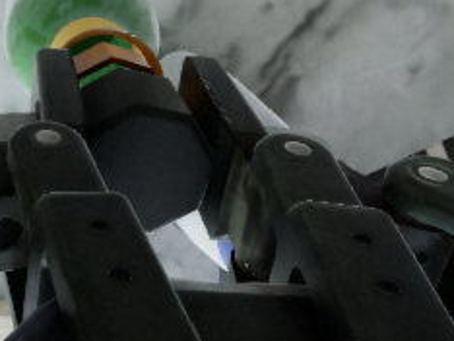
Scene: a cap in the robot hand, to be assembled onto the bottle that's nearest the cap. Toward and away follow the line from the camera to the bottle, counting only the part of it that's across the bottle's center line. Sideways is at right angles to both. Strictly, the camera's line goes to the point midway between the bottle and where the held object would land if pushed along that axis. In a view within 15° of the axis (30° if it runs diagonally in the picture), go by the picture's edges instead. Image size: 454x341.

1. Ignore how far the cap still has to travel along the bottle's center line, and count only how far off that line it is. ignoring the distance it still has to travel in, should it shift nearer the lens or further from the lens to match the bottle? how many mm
nearer the lens, 3 mm
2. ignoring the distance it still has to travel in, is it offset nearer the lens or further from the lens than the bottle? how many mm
further from the lens, 3 mm
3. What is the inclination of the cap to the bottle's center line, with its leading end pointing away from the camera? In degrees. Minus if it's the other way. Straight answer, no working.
-9
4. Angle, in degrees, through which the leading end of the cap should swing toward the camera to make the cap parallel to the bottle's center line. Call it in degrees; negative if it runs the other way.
-9
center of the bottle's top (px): (115, 108)
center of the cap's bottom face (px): (122, 125)
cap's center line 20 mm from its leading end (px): (142, 170)
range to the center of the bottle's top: 16.8 cm
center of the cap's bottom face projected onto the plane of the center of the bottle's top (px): (121, 122)
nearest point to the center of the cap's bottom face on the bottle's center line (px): (117, 111)
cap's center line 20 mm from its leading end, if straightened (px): (137, 155)
